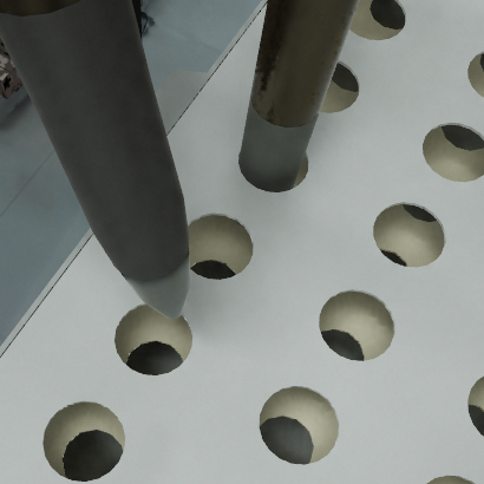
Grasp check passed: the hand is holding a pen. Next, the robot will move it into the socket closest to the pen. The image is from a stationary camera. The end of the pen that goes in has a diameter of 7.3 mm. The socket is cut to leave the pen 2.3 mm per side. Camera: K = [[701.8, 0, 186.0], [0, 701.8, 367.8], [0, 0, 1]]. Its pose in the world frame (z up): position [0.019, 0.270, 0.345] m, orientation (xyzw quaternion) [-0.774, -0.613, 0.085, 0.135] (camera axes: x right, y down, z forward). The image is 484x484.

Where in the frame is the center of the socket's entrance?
(153, 338)
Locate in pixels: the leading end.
(173, 311)
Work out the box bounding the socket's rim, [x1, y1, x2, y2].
[114, 302, 192, 375]
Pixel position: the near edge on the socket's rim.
(153, 375)
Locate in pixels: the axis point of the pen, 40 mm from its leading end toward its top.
(87, 75)
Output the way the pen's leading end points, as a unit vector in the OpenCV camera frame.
[0.17, 0.44, 0.88]
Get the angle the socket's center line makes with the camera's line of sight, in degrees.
21 deg
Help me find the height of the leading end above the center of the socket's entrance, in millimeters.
11.7 mm
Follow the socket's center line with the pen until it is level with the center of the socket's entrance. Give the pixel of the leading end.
(172, 341)
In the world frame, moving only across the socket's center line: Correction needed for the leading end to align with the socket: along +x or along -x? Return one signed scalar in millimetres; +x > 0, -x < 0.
-1.2
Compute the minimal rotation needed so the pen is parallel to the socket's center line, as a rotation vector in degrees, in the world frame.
[-10, 11, 0]
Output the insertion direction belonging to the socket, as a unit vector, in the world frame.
[0.00, 0.00, -1.00]
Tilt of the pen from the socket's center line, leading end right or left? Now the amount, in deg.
Right, 12 deg
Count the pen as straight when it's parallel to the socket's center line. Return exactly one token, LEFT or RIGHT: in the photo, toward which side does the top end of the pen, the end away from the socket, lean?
LEFT
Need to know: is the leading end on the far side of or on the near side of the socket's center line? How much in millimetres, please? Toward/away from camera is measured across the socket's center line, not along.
Near side, 0.6 mm
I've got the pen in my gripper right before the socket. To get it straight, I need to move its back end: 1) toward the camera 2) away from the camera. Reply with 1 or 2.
1
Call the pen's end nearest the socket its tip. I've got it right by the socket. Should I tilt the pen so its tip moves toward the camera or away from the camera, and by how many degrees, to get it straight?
Tip away from the camera, 9°
